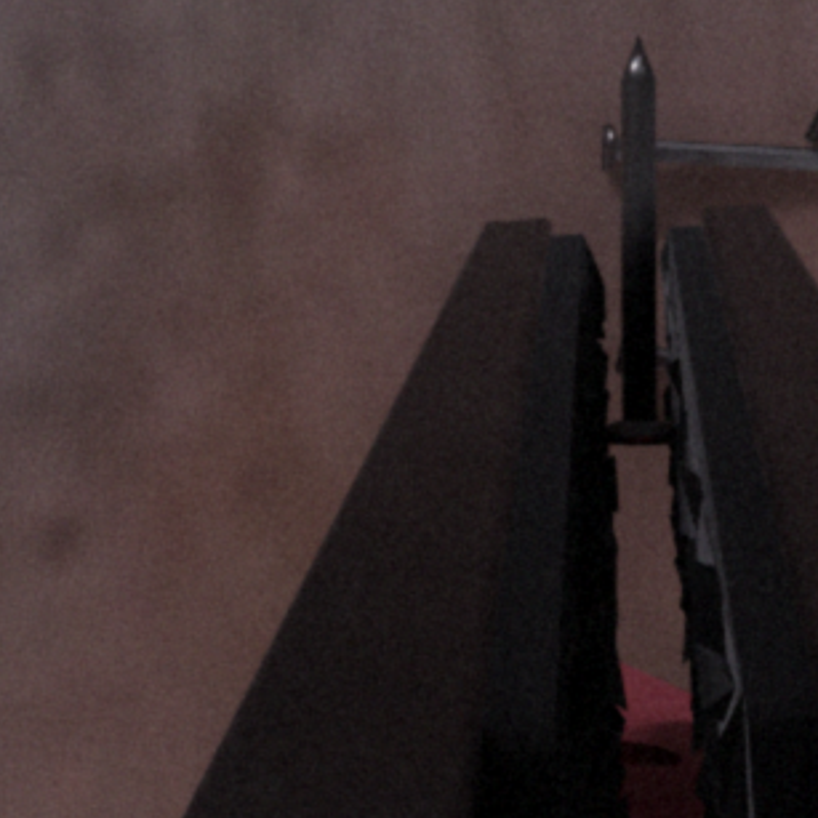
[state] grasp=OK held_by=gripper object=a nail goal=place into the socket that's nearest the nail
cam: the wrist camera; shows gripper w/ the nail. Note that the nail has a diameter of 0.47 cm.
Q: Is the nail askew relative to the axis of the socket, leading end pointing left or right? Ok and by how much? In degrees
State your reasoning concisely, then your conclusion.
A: Leading end at (639, 441)
20 mm back along its center line: (638, 105)
If it were straight, that would be at (684, 113)
The difference has a component of 45.3 px left
At about 16.71 px/mm, that's 45.3 / 16.71 = 2.7 mm
Its rear end leans asin(2.7 / 20) = 8° that way, so its leading end points right
Answer: 8° right
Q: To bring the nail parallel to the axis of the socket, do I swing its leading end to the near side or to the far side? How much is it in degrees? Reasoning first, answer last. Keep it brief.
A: If it were straight, the nail would be seen about 88° from end-on
It's seen about 83° from end-on
Its rear end leans 88 - 83 = 5° to the near side, so its leading end points to the far side
Answer: 5° to the near side
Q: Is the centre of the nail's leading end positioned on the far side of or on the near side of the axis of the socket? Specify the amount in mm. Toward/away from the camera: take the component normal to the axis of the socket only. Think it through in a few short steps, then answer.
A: Leading end at (639, 441), socket at (638, 753)
Gap along the axis ≈ 19.5 mm
Pushed straight in, it lands at (596, 760)
Its miss has a component of 12.8 px to the near side
Scale that way ≈ 4.1 px/mm
Offset = 12.8 / 4.1 = 3.1 mm
Answer: 3.1 mm to the near side
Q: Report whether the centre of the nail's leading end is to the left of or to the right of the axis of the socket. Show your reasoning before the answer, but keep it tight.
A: Leading end at (639, 441), socket at (638, 753)
Gap along the axis ≈ 19.5 mm
Pushed straight in, it lands at (596, 760)
Its miss has a component of 40.9 px left
Scale that way ≈ 16.22 px/mm
Offset = 40.9 / 16.22 = 2.5 mm
Answer: Left
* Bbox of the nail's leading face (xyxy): [601, 436, 677, 445]
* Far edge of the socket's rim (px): (639, 742)
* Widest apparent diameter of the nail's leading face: 76 px
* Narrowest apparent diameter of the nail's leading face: 9 px
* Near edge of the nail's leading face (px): (638, 446)
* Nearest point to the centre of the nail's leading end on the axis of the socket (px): (680, 445)
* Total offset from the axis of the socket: 4.0 mm
